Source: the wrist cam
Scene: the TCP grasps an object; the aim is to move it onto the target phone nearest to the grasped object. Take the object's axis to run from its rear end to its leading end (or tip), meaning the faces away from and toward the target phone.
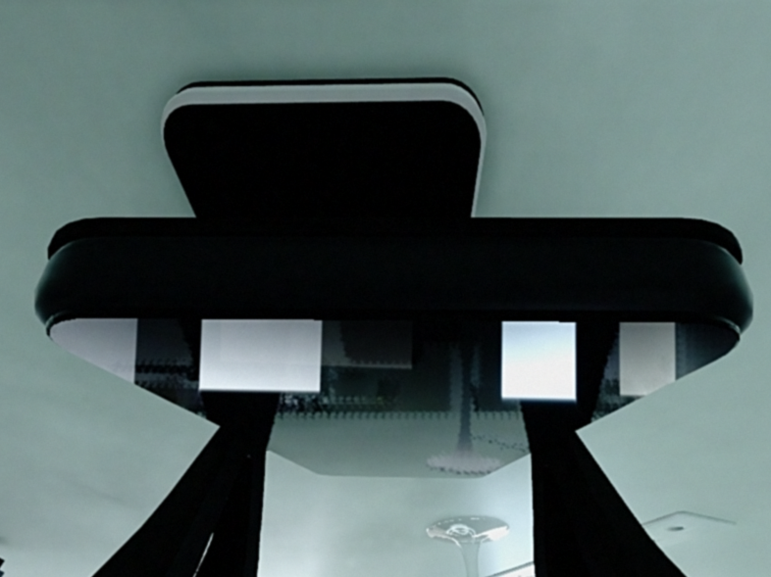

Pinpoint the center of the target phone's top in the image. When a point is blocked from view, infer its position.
x=354, y=359
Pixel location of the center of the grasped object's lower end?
x=397, y=414
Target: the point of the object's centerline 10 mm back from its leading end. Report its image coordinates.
x=396, y=448
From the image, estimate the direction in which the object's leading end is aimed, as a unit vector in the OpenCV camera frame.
[0.02, -0.93, 0.36]
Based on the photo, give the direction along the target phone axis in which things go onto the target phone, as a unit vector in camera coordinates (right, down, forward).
[0.02, -0.77, 0.64]
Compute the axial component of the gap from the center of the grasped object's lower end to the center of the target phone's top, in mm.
26.5 mm
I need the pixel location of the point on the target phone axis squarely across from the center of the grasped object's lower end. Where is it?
x=346, y=422
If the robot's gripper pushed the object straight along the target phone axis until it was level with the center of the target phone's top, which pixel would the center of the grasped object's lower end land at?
x=398, y=350
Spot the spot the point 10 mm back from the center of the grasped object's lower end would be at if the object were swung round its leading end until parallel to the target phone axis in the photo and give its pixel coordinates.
x=397, y=444
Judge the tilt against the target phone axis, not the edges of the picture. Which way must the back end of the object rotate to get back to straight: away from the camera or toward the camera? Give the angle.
Toward the camera, 19°
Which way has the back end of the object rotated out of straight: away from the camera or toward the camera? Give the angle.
Away from the camera, 19°
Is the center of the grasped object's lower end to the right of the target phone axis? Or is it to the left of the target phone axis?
Right
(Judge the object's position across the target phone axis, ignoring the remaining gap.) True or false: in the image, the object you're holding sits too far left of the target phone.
False
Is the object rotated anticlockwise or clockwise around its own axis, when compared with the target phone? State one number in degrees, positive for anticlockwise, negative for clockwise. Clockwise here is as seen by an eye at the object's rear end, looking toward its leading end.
0
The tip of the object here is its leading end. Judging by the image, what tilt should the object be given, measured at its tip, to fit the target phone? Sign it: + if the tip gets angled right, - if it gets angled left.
2°
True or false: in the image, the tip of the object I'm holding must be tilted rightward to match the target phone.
True
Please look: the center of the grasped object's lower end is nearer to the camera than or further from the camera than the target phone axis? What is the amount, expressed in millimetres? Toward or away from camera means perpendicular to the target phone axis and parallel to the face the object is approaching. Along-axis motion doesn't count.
Nearer, 6.2 mm
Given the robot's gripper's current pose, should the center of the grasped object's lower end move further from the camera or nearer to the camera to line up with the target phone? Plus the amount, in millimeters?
Further, 6.2 mm
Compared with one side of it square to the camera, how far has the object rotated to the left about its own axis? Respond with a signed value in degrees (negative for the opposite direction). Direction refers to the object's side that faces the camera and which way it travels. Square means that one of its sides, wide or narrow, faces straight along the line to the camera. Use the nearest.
1
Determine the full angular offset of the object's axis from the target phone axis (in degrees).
19°
